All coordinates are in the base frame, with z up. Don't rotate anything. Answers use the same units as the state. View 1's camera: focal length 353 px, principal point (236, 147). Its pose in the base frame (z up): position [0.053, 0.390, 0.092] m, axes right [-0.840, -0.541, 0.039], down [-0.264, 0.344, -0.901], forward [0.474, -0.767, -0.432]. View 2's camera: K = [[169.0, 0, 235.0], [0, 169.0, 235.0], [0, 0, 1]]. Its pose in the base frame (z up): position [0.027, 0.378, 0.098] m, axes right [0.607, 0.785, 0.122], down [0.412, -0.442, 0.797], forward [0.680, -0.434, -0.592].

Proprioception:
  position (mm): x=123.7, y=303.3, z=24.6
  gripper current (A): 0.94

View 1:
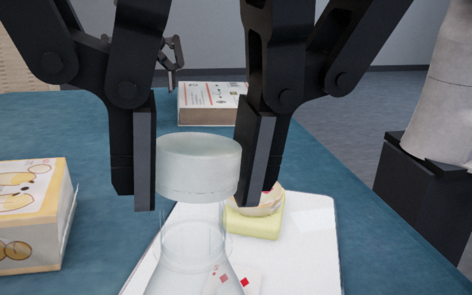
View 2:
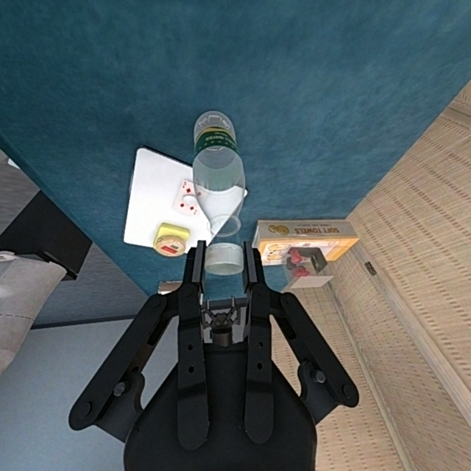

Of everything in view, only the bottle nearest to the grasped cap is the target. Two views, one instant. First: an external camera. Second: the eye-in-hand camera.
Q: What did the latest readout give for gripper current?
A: 0.94 A
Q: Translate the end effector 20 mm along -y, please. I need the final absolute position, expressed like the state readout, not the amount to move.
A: x=123.7, y=283.3, z=24.6
